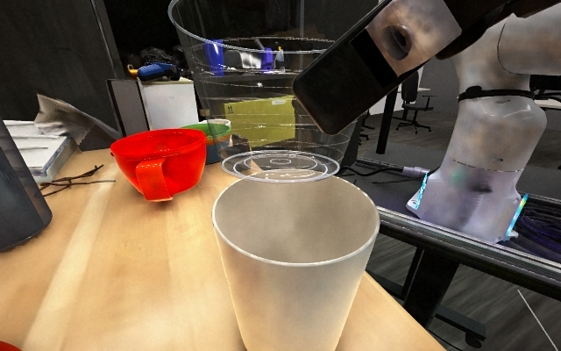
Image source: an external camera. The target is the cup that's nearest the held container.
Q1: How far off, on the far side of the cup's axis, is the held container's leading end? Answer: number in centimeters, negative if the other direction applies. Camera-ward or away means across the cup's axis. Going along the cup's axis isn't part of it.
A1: -0.37
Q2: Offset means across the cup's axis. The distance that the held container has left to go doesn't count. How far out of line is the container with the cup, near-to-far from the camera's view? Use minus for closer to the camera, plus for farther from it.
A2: -3.7 mm
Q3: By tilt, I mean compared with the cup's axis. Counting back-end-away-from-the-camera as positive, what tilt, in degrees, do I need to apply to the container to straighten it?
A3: -9 degrees
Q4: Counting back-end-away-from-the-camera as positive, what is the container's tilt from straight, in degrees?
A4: 9 degrees
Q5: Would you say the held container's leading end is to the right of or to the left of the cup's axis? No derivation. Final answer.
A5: left
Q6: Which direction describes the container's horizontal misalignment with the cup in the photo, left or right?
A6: Left
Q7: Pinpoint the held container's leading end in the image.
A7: (280,167)
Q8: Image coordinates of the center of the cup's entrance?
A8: (293,202)
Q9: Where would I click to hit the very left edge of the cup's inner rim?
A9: (216,200)
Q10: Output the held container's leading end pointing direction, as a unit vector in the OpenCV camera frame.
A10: [-0.01, 0.95, 0.30]
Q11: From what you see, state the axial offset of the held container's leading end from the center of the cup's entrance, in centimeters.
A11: 2.48
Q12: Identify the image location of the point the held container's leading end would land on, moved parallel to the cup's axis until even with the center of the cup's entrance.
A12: (280,205)
